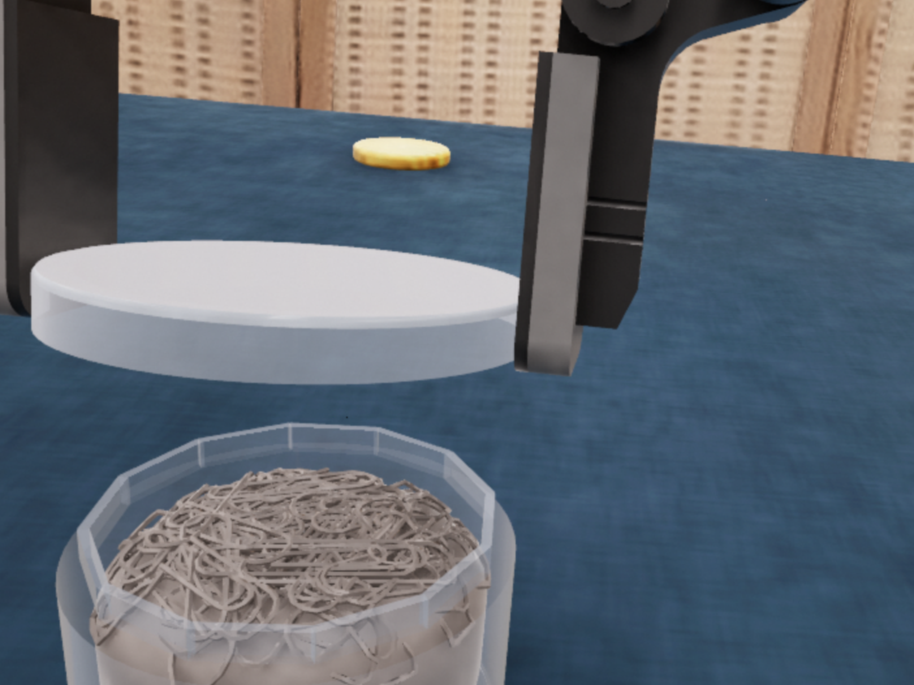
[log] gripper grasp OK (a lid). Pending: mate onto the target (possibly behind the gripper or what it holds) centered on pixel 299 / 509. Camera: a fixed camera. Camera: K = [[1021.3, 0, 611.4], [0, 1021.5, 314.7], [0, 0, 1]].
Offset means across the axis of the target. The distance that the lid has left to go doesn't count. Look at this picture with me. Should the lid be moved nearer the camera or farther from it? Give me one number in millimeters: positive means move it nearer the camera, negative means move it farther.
+2.6 mm
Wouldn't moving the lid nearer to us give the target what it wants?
Yes
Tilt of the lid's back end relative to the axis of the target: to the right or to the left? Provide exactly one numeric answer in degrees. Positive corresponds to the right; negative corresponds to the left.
2.8
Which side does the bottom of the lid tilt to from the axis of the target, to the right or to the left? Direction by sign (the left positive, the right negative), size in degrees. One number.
2.8
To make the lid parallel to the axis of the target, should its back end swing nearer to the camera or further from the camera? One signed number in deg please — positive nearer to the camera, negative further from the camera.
9.3
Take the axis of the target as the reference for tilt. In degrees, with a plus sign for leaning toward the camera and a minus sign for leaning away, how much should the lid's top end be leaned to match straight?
+9.3°
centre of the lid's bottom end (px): (298, 325)
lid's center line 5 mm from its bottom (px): (300, 287)
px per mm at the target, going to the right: 7.8
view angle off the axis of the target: 59.5°
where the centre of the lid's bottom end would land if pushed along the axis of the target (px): (300, 499)
